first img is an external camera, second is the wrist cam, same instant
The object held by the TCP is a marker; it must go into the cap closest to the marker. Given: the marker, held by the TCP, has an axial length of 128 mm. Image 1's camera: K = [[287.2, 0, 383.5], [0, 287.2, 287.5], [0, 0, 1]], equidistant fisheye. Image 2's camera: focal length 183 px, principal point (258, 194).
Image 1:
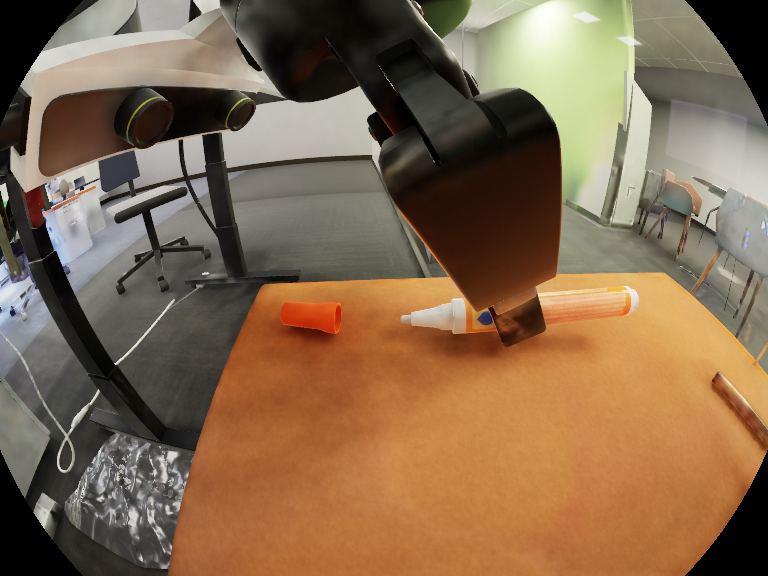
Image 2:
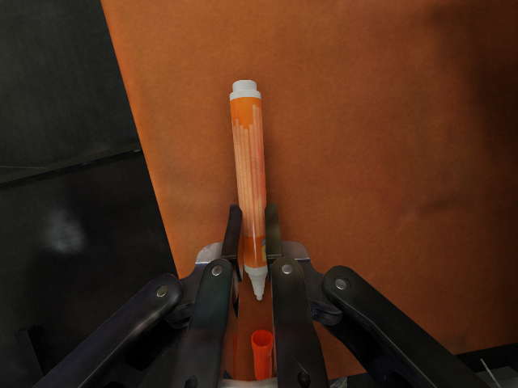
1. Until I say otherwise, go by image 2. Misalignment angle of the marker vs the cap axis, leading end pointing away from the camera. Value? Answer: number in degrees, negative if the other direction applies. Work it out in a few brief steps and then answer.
If it were straight, the marker would be seen about 55° from end-on
It's seen about 47° from end-on
Its rear end leans 55 - 47 = 8° toward the camera, so its leading end points away from the camera
Answer: +8
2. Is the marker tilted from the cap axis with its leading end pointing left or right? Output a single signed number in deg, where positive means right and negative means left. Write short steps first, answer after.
Leading end at (259, 299)
50 mm back along its center line: (254, 228)
If it were straight, that would be at (257, 225)
The difference has a component of 2.6 px left
At about 1.62 px/mm, that's 2.6 / 1.62 = 1.6 mm
Its rear end leans asin(1.6 / 50) = 2° that way, so its leading end points right
Answer: +2
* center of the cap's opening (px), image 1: (337, 318)
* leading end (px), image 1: (400, 319)
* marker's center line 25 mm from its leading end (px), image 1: (454, 316)
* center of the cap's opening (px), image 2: (262, 337)
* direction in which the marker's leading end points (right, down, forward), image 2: [0.06, 0.97, 0.23]
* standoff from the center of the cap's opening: 29.5 mm
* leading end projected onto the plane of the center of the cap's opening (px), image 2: (260, 340)
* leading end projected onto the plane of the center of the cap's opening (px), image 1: (338, 314)
